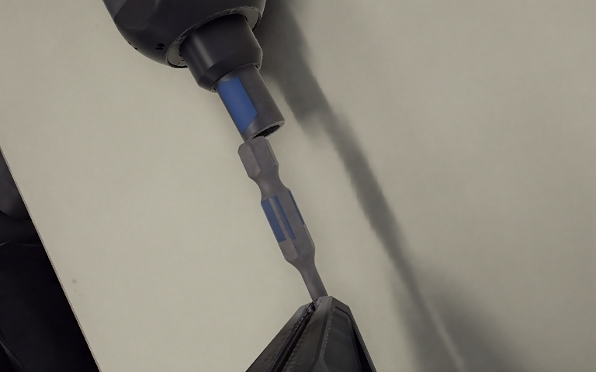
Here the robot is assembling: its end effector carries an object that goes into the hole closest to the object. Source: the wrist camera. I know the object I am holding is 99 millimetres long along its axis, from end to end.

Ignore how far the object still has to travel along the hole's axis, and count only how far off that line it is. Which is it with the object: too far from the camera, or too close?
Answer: Too close to the camera, 9 mm.

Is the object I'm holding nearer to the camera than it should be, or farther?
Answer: It's nearer than it should be.

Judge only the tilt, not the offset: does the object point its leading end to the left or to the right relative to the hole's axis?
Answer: right

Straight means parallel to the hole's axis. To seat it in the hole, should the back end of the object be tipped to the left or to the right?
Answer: right

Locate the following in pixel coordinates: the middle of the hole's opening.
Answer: (266, 132)

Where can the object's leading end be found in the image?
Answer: (250, 141)

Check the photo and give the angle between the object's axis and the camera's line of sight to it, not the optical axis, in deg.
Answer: 83

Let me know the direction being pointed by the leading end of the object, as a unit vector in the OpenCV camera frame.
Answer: [-0.40, -0.91, 0.01]

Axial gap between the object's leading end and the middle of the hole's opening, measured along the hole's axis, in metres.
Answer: 0.002 m

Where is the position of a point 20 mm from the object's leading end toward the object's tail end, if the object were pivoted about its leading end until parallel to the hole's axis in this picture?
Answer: (297, 225)

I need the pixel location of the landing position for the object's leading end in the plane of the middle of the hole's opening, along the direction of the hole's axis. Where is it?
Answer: (247, 134)

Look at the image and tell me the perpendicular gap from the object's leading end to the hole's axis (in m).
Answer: 0.009
